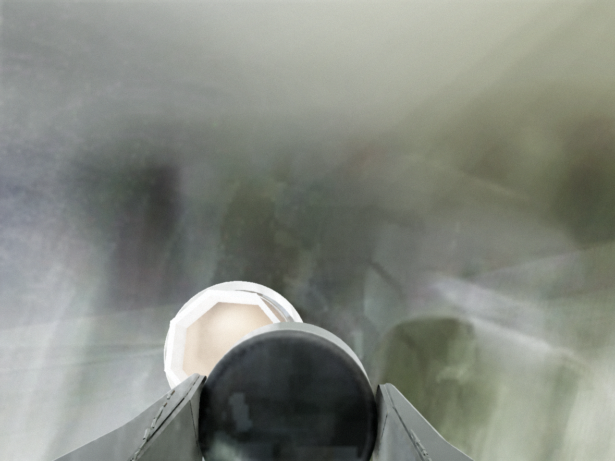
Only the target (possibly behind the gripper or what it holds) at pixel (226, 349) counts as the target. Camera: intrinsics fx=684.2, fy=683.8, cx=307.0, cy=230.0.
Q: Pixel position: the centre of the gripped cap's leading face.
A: [290, 403]
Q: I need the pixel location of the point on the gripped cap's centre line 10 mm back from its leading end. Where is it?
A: [288, 413]
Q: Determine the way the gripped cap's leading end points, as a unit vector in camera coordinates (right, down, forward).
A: [0.01, 0.05, 1.00]
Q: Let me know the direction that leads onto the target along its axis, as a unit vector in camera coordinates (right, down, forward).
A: [0.00, 0.20, 0.98]
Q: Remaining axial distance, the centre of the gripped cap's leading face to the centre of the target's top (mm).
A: Can't tell exactly from nearly end-on: roughly 0 to 14 mm. A look from the side would settle it.
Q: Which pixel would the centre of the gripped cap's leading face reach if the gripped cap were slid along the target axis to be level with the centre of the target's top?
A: [291, 401]
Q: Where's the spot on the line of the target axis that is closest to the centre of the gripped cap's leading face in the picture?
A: [221, 348]
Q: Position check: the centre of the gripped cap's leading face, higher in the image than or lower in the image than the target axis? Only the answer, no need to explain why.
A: Lower
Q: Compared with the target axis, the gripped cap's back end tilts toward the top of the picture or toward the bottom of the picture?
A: Down
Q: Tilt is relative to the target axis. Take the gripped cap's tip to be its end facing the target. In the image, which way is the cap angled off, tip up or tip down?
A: Tip up
